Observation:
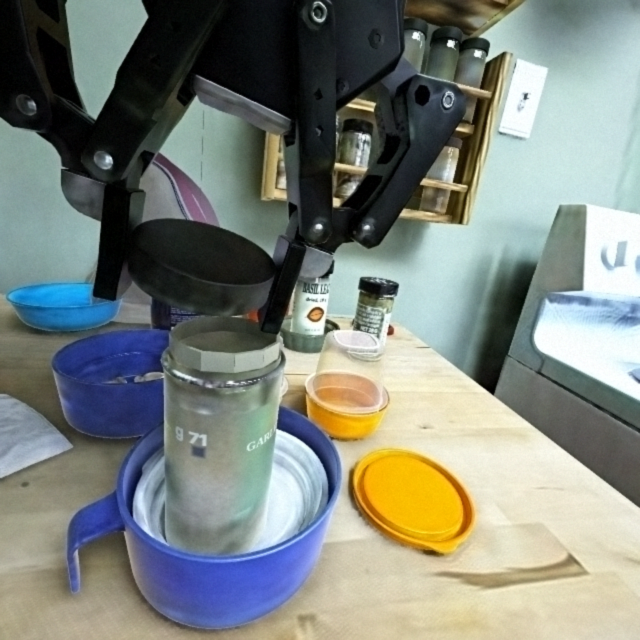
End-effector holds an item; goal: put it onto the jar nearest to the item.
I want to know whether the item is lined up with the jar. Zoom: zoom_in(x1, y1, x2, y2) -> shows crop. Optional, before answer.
zoom_in(50, 90, 380, 420)
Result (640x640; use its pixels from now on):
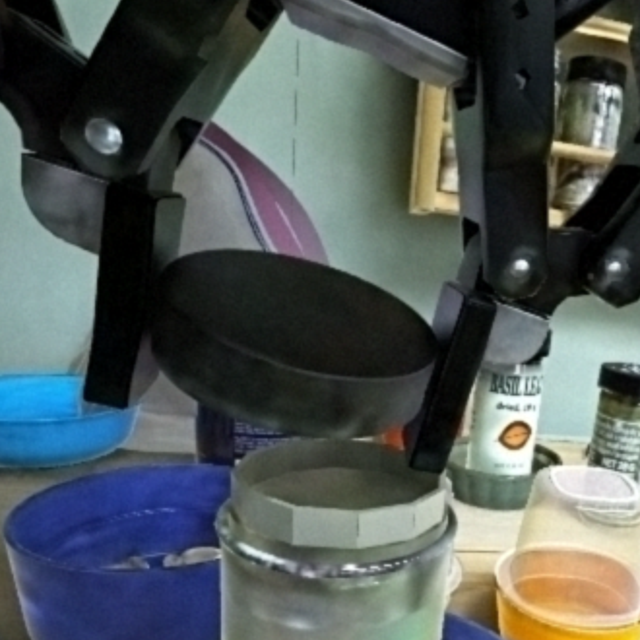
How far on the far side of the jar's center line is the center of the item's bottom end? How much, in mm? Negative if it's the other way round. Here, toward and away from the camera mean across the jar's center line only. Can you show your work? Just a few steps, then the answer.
Leading end at [298, 364], jar at [345, 470]
Gap along the axis ≈ 22.2 mm
Pushed straight on, it lands at [295, 470]
Its miss has a component of 1.5 px nearer to the camera
Scale that way ≈ 1.7 px/mm
Offset = 1.5 / 1.7 = 0.9 mm
Answer: -0.9
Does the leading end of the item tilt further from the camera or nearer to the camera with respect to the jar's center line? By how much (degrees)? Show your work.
If it were straight, the item would be seen about 78° from end-on
It's seen about 62° from end-on
Its upper end leans 78 - 62 = 16° nearer to the camera, so its leading end points further from the camera
Answer: Further, 16 degrees
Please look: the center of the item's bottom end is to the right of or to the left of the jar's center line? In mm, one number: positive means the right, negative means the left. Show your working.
Leading end at [298, 364], jar at [345, 470]
Gap along the axis ≈ 22.2 mm
Pushed straight on, it lands at [295, 470]
Its miss has a component of 49.7 px to the left
Scale that way ≈ 5.02 px/mm
Offset = 49.7 / 5.02 = 9.9 mm
Answer: -9.9
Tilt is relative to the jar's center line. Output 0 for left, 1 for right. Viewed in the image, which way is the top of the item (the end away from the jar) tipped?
1
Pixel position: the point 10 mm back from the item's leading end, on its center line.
[309, 318]
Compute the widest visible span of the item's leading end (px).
277 px
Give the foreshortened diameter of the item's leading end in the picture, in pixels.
124 px
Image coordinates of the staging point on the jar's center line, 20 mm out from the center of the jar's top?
[350, 377]
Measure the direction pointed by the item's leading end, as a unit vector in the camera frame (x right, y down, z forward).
[-0.37, 0.80, 0.48]
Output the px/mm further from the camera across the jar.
1.7
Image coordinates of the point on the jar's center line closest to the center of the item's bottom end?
[350, 367]
